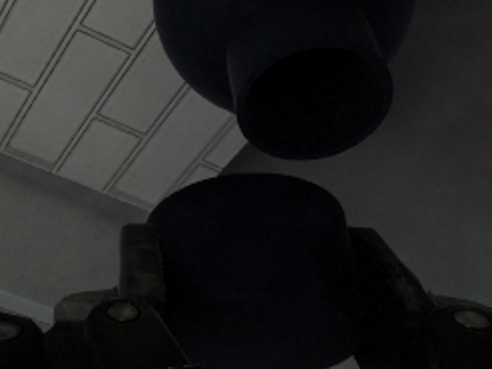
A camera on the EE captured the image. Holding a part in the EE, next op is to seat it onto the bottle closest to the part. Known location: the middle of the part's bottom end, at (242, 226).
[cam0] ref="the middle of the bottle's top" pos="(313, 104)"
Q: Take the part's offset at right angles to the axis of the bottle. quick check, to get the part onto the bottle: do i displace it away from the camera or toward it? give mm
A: toward the camera, 2.1 mm
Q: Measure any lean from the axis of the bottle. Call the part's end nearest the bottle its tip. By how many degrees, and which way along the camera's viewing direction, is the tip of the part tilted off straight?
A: 11° toward the camera
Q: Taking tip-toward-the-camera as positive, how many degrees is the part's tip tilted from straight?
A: 11 degrees
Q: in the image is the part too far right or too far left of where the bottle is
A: too far left
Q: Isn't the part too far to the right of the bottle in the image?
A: No
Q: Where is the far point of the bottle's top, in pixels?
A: (323, 158)
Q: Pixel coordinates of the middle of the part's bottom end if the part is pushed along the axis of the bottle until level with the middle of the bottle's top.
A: (226, 131)
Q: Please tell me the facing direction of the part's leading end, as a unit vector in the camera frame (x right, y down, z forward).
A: [0.03, -0.81, 0.58]
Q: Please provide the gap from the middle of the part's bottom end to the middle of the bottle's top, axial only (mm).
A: 31.6
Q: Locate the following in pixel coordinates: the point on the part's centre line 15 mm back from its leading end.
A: (249, 289)
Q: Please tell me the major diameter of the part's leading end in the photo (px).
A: 201
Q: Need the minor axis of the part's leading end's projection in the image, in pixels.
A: 102
